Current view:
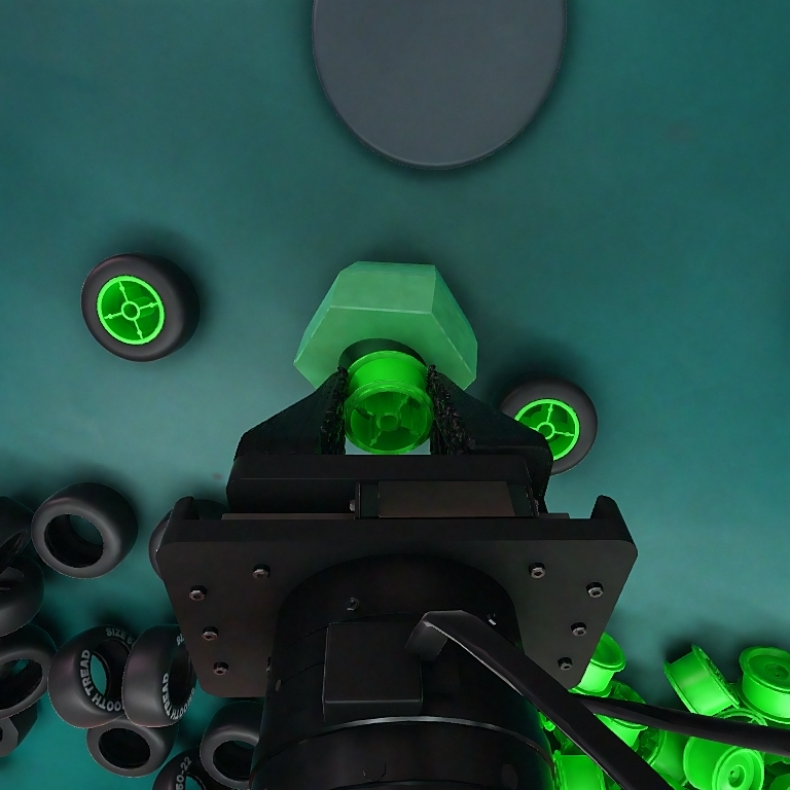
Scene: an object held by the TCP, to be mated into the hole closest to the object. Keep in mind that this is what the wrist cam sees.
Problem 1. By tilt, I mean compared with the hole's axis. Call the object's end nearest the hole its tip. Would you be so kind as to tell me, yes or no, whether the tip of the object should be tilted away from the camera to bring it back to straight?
No

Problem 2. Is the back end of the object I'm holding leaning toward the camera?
Yes.

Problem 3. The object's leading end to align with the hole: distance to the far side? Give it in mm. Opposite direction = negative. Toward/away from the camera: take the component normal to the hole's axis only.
0

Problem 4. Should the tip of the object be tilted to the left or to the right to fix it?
The tip should be tilted to the right.

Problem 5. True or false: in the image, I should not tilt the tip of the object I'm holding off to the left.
True

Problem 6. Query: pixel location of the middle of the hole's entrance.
(382, 372)

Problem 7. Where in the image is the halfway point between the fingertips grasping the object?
(387, 383)

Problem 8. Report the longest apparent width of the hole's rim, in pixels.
91 px

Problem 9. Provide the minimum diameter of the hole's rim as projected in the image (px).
63 px

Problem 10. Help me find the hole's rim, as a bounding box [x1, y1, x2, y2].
[338, 338, 428, 402]

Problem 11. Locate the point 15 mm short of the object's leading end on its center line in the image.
(388, 410)

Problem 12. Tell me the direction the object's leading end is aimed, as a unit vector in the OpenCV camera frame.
[-0.04, -0.60, 0.80]

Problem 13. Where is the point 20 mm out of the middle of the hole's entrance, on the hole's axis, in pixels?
(375, 410)

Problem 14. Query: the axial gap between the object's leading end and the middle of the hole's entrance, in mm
7 mm

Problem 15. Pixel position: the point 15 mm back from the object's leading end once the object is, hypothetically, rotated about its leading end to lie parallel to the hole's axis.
(381, 416)

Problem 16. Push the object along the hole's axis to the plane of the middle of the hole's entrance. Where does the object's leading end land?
(389, 372)

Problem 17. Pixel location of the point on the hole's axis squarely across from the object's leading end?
(380, 385)

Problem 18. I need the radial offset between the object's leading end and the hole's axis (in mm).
3 mm
